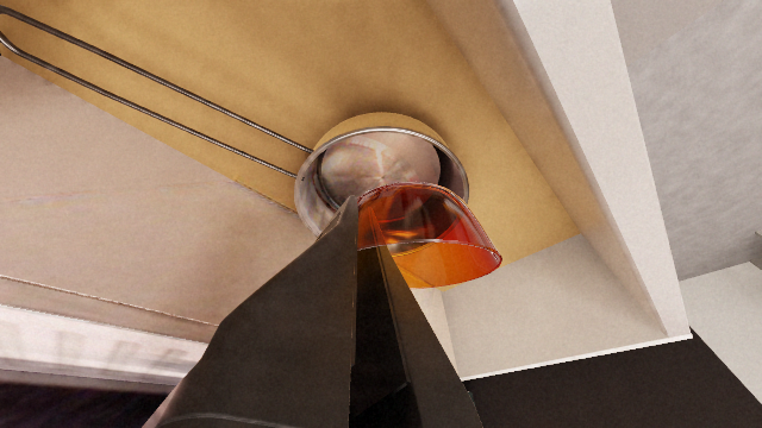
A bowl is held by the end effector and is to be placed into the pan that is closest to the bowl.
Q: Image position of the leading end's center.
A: (403, 208)

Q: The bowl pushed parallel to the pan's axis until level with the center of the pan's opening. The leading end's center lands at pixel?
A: (402, 195)

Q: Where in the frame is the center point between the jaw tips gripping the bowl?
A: (354, 211)

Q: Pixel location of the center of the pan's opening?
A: (382, 209)

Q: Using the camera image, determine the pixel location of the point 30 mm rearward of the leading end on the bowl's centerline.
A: (408, 265)

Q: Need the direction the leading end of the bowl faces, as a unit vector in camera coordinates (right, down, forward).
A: [-0.02, -0.88, 0.48]

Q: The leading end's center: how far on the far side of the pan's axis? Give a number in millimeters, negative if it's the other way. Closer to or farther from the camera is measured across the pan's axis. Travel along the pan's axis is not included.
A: -9.4

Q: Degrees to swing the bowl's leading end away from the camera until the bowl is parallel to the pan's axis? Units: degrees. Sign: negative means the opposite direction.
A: +16

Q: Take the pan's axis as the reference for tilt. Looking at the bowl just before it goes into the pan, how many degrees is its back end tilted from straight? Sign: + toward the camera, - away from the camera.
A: -16°

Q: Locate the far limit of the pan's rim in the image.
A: (387, 256)

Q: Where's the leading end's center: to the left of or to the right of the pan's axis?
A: Right

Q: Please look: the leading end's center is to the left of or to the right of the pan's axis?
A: Right

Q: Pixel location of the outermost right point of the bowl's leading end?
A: (453, 205)

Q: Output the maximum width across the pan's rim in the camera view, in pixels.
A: 166 px

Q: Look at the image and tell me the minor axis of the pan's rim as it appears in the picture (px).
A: 123 px

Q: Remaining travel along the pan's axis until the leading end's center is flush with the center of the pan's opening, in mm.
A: 10.3 mm
